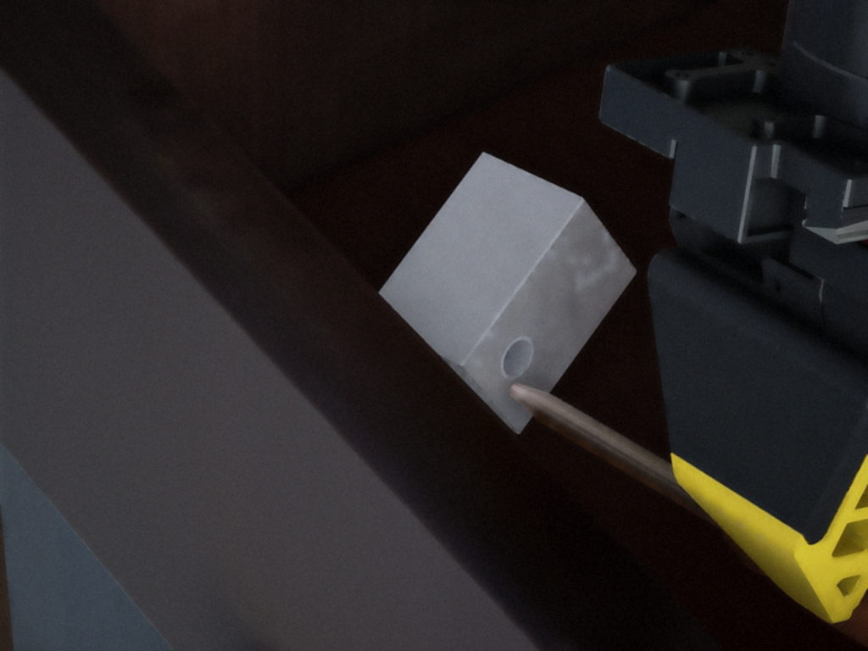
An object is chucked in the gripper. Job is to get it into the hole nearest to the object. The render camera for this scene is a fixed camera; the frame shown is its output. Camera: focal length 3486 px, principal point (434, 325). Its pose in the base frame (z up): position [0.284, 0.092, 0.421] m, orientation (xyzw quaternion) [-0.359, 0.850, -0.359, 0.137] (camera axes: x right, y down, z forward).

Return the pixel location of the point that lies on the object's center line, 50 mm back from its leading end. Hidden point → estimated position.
(671, 481)

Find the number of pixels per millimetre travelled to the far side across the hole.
3.0

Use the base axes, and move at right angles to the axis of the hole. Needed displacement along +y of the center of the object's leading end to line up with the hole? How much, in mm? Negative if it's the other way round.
-3.1

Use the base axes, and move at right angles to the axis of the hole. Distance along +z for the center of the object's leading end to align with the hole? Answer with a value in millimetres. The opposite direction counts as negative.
+5.4

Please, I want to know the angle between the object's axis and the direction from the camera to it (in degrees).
45°

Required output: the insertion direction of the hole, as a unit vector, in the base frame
[0.98, 0.00, -0.21]

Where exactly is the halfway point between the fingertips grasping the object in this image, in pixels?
(850, 602)

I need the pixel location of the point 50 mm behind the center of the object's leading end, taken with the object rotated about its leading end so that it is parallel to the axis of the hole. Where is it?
(696, 483)

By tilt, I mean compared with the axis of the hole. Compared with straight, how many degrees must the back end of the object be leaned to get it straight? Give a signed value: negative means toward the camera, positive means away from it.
+8°

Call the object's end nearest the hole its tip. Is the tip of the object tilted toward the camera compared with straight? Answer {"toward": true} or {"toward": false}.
{"toward": false}

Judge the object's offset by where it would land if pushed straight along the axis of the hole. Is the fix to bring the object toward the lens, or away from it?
Toward the lens, 2.1 mm.

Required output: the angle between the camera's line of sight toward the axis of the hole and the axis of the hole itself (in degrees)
53°

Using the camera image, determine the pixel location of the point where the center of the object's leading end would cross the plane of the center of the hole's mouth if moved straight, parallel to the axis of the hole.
(509, 386)

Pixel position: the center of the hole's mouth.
(517, 358)

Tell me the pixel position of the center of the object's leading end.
(515, 390)

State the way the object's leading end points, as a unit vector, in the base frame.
[0.95, -0.12, -0.29]

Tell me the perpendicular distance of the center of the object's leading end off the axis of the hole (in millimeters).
6.4 mm
